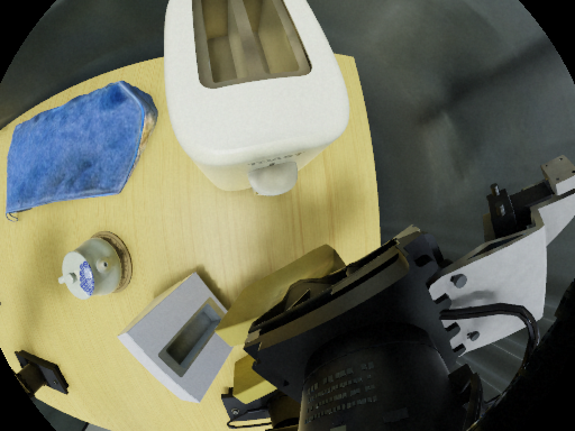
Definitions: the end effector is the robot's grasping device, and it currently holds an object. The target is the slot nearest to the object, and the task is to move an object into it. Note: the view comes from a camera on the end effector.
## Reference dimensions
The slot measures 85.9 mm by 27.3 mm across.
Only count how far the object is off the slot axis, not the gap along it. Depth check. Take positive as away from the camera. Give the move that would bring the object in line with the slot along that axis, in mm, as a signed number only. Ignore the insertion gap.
-43.1

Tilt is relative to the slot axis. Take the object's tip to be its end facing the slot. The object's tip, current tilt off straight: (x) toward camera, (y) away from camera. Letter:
y

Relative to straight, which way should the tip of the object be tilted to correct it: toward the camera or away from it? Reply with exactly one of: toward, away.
toward

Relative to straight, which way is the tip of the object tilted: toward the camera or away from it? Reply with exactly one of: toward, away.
away

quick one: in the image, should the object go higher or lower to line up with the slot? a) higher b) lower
b
